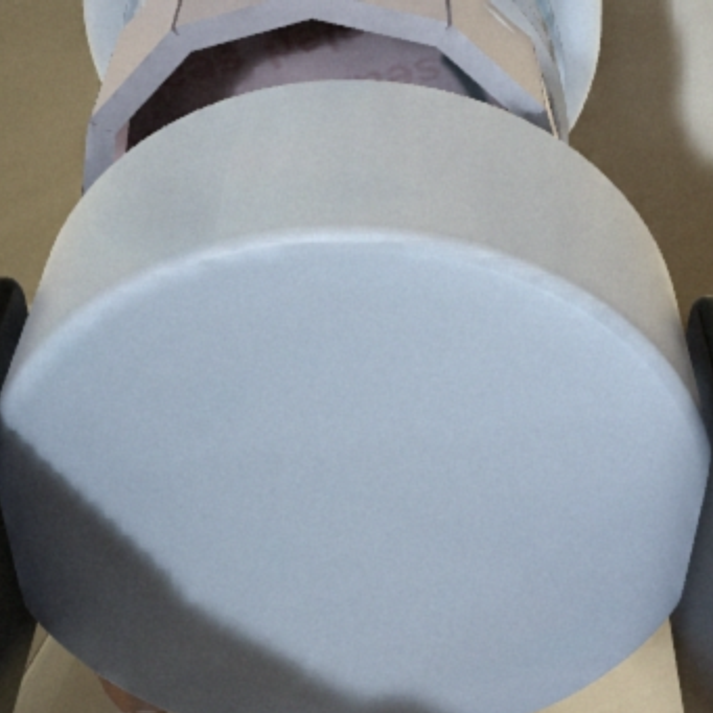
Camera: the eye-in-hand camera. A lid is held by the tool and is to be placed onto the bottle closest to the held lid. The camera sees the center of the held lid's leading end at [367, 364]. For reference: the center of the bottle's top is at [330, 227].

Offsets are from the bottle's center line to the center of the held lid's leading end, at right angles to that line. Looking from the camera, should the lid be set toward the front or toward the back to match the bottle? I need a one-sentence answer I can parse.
It should be set toward the front.

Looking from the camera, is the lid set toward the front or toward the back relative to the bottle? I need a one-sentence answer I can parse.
It is set toward the back.
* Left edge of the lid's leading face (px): [40, 349]
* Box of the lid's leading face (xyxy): [38, 78, 678, 575]
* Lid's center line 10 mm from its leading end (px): [363, 461]
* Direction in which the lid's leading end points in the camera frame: [-0.08, -0.63, 0.77]
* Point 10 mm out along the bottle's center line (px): [326, 303]
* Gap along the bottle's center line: 14.9 mm
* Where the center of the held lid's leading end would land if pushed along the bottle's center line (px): [368, 245]
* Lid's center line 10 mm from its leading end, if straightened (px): [366, 461]
